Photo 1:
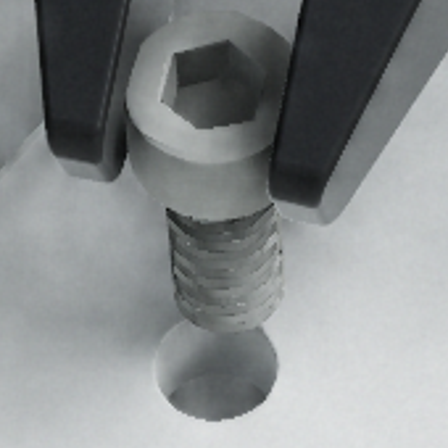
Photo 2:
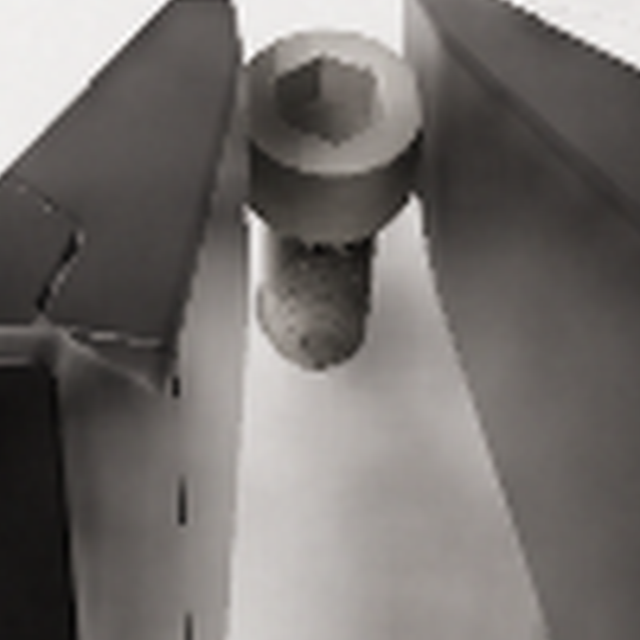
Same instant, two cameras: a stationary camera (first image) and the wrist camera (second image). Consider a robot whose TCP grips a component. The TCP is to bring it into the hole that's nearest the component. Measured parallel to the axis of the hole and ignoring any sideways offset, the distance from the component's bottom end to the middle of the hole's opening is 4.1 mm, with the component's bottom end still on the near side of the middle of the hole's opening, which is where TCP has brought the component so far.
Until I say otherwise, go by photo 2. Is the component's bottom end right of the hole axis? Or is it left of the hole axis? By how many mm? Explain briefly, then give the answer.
Lower end at (314, 324), hole at (308, 305)
Gap along the axis ≈ 4.1 mm
Pushed straight in, it lands at (313, 350)
Its miss has a component of 5.7 px right
Scale that way ≈ 12.24 px/mm
Offset = 5.7 / 12.24 = 0.5 mm
So: 0.5 mm right
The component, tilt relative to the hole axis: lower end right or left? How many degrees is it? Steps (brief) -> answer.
Lower end at (314, 324)
20 mm back along its center line: (324, 171)
If it were straight, that would be at (318, 174)
The difference has a component of 6.3 px right
At about 14.37 px/mm, that's 6.3 / 14.37 = 0.4 mm
Its top leans asin(0.4 / 20) = 1° that way, so its lower end points left
So: 1° left
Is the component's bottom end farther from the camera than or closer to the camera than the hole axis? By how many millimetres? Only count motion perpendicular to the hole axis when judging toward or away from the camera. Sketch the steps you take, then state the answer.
Photo 2: lower end at (314, 324), hole at (308, 305)
Photo 1: lower end at (229, 289), hole at (215, 365)
Let g be the gap along the axis, d the offset away from photo 2's camera, and s the offset to the right in photo 2
s ≈ 0.5 mm
In photo 2 it looks -1.4 mm out along the axis: 0.52 g + 0.85 d = -1.4
In photo 1 it looks 5.5 mm out along the axis: 0.5 g - 0.8 d + 0.34 s = 5.5
Solving: g = 4.1 mm, d = -4.1 mm
So: 4.1 mm closer
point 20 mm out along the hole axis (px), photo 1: (211, 225)
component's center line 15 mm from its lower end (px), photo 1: (221, 183)
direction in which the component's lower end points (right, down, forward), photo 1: [0.07, 0.57, 0.82]
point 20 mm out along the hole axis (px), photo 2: (312, 161)
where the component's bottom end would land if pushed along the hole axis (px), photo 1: (230, 317)
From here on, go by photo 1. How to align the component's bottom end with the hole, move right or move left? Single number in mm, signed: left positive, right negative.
1.2
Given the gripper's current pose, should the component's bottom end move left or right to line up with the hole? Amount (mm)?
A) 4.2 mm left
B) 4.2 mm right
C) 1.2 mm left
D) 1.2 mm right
C
